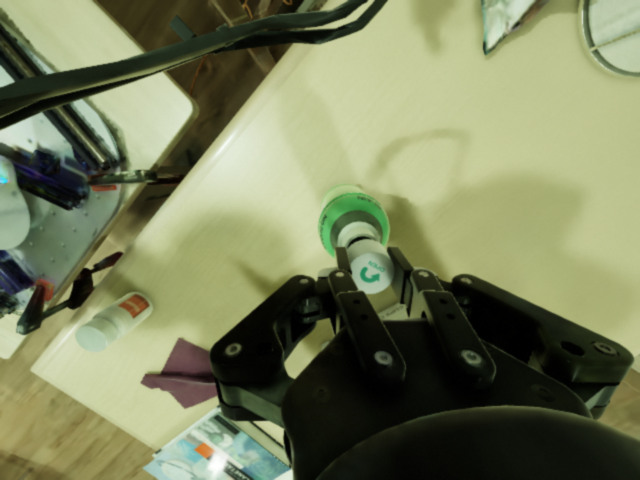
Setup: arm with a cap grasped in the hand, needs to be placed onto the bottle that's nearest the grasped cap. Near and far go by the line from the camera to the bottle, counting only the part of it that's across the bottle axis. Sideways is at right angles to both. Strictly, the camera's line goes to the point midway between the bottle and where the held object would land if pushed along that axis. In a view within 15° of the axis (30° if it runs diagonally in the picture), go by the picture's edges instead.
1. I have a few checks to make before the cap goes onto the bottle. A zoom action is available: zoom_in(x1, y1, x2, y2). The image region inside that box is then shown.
zoom_in(320, 210, 420, 310)
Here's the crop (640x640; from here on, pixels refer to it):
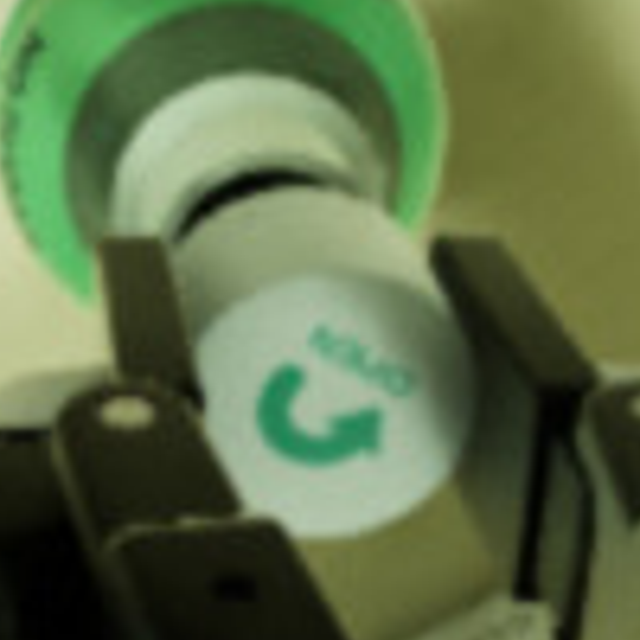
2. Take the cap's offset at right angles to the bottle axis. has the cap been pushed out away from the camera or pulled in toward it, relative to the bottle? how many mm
pushed out away from the camera, 6.6 mm
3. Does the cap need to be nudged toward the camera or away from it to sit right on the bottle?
Toward it
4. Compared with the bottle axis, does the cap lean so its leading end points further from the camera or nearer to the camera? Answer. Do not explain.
nearer
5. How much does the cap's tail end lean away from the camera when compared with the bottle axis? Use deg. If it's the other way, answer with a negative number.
4
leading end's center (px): (290, 319)
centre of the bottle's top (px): (270, 262)
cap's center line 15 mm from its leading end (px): (316, 382)
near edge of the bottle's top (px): (227, 158)
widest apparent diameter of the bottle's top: 236 px
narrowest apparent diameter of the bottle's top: 217 px
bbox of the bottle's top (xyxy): [154, 150, 387, 369]
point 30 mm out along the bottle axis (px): (315, 372)
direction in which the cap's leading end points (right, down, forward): [0.01, -0.35, 0.94]
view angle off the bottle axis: 21°
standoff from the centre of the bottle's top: 1.3 mm
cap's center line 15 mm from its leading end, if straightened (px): (313, 374)
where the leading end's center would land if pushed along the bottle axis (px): (289, 314)
